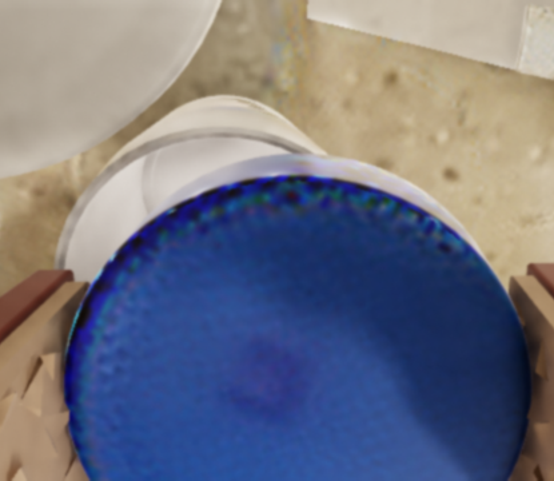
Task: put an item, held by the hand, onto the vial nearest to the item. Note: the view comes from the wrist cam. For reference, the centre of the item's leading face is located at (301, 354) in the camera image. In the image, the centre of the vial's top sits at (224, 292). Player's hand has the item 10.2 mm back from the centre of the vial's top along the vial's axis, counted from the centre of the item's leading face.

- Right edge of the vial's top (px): (387, 274)
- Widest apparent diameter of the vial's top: 333 px
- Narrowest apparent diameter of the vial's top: 303 px
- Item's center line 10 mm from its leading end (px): (298, 407)
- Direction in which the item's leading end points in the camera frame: [0.00, -0.29, 0.96]
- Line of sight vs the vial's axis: 23°
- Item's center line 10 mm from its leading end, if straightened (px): (313, 410)
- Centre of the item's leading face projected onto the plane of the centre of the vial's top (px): (293, 311)
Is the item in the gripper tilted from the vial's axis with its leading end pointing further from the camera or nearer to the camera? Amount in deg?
2° further
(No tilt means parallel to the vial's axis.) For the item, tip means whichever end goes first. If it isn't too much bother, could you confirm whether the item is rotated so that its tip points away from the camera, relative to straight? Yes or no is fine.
Yes
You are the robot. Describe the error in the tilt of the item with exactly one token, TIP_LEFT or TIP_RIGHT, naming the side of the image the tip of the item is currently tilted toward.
TIP_RIGHT
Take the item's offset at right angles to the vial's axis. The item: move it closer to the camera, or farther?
Closer
